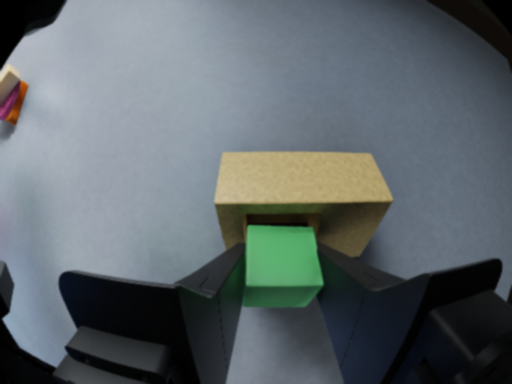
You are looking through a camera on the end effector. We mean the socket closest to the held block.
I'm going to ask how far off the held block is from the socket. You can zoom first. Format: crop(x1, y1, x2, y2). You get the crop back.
crop(170, 140, 350, 320)
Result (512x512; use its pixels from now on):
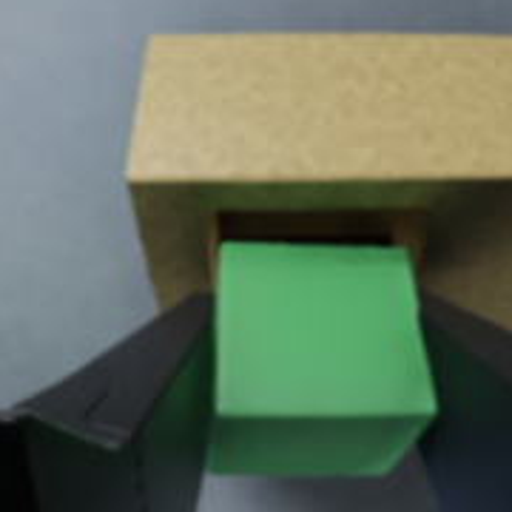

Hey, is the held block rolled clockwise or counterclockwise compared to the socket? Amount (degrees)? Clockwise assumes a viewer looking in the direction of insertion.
clockwise, 6 deg

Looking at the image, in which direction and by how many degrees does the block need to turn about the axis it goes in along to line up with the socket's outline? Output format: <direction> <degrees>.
counterclockwise 6

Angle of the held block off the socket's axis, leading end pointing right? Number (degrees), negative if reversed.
-1

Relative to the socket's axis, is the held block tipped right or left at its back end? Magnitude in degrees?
right, 1 deg

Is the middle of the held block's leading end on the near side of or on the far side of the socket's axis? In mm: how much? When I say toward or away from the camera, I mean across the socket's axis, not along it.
far side, 2 mm

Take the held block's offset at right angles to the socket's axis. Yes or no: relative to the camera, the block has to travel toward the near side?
Yes

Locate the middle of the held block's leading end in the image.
(304, 283)

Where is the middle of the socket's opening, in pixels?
(315, 267)

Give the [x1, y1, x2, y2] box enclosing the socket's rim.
[204, 207, 435, 314]

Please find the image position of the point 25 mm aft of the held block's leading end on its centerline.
(313, 424)

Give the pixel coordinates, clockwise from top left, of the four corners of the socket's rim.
(204, 210), (435, 207), (402, 311), (215, 314)

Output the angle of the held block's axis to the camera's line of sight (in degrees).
57 deg

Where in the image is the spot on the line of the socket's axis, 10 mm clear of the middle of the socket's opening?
(318, 320)

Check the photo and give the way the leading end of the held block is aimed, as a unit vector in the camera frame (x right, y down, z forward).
[-0.01, -0.71, 0.70]

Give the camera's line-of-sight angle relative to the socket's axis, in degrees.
57 deg

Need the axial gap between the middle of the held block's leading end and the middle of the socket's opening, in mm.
2 mm

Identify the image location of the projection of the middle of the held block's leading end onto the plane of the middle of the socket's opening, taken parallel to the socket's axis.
(303, 274)

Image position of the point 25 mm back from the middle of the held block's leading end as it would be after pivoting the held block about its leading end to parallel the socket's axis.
(310, 425)
